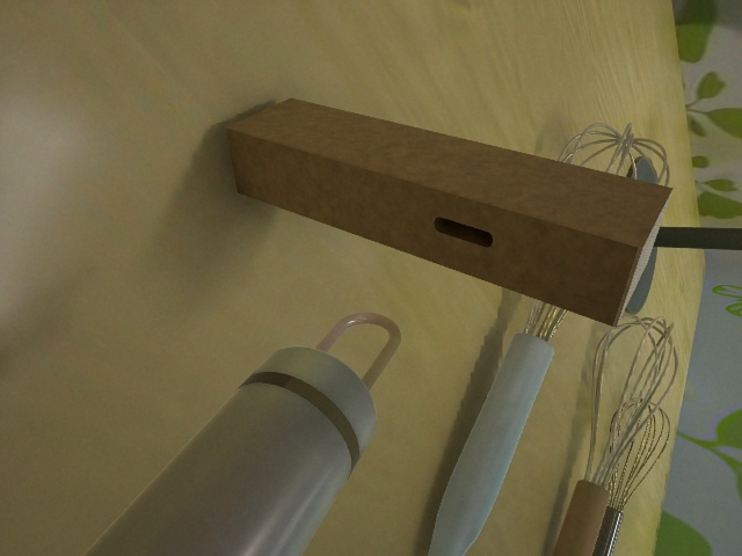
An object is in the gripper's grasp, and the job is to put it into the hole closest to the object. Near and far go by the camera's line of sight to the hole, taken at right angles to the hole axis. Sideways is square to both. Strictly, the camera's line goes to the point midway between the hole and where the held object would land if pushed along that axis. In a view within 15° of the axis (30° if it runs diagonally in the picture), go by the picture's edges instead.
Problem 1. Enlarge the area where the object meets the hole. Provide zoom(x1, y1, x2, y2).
zoom(210, 140, 540, 470)
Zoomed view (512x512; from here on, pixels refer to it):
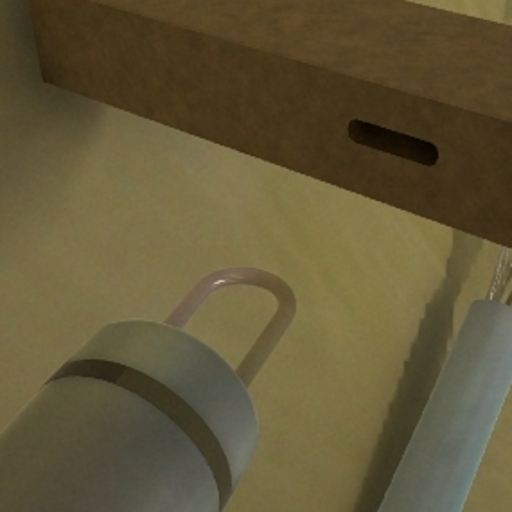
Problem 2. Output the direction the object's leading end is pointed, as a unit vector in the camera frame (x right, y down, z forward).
[0.43, -0.50, 0.75]
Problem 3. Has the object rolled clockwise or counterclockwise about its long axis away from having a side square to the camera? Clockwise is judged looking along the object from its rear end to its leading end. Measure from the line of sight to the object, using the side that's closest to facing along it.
counterclockwise
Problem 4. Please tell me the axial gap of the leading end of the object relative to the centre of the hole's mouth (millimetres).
30 mm
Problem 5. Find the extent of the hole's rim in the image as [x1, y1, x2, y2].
[347, 119, 438, 165]
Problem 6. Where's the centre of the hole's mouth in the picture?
(391, 142)
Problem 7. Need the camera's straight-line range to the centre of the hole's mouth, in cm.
11.8 cm
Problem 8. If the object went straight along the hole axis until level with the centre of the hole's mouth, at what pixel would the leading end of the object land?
(386, 150)
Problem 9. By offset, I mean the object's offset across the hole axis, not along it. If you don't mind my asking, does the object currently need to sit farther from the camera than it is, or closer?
closer
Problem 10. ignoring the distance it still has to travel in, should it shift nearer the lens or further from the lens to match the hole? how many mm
nearer the lens, 2 mm
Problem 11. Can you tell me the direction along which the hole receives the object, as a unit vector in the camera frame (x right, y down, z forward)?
[0.56, -0.51, 0.66]
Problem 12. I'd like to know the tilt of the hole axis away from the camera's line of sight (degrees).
39 degrees
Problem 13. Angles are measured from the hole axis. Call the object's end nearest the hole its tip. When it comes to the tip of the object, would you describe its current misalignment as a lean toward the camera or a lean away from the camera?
Away
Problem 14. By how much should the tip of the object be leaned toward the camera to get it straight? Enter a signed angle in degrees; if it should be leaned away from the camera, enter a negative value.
7°
